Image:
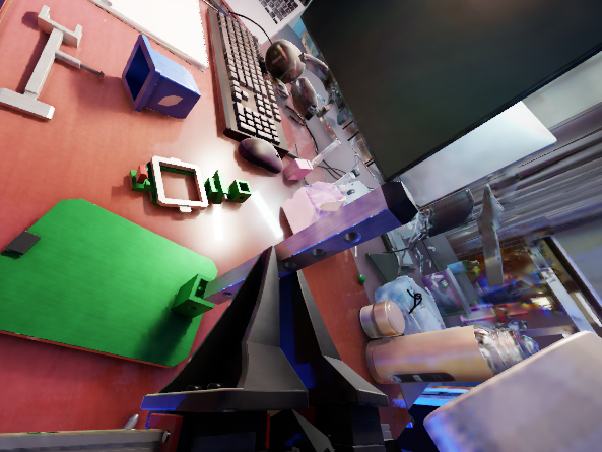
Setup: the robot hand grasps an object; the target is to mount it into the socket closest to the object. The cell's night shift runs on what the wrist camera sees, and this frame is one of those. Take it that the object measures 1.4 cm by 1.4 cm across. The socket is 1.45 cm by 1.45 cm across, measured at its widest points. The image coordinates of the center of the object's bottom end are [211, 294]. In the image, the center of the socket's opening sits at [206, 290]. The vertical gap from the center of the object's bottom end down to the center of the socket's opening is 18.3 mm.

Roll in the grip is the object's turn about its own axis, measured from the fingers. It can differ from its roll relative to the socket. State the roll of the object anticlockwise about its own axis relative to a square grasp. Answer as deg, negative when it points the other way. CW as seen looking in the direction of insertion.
-1
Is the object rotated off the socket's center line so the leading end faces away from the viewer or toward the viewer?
Toward
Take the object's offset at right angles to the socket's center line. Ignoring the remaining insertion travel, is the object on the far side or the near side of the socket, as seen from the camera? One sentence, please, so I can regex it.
It is on the near side.
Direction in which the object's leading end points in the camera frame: [-0.71, 0.41, 0.57]
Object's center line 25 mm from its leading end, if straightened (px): [226, 286]
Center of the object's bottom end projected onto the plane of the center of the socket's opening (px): [201, 300]
